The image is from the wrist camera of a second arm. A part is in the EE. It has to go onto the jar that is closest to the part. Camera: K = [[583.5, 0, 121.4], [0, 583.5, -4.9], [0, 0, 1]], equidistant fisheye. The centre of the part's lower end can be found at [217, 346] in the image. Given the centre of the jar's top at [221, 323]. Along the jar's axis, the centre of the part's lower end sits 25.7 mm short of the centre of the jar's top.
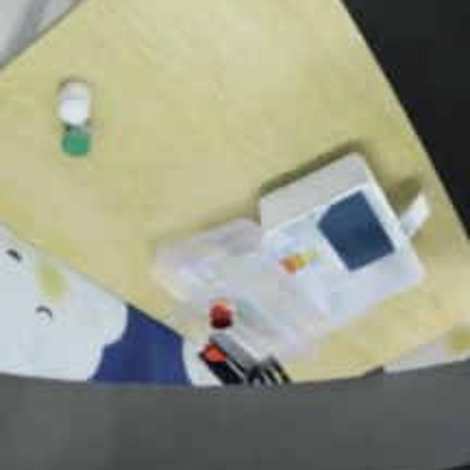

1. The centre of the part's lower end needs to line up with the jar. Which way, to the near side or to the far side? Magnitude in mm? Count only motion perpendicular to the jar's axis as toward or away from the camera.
Can't tell exactly from this view: somewhere between 17.0 mm to the near side and 7.0 mm to the far side. I'd look again from closer, or from another side.
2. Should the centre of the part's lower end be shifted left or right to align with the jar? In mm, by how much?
Unclear from this view: probably between 3.0 mm left and 9.0 mm right. A closer look or another angle would help.
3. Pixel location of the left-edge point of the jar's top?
[210, 325]
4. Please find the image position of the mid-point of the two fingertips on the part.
[210, 343]
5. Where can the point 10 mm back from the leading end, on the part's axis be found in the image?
[218, 353]
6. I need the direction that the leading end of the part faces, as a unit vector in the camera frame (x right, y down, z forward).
[0.03, -0.41, 0.91]
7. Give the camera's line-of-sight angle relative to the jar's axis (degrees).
59.8°
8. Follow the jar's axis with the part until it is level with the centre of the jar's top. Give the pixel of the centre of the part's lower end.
[216, 329]
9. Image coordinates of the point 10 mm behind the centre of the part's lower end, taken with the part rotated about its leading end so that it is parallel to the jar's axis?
[218, 353]
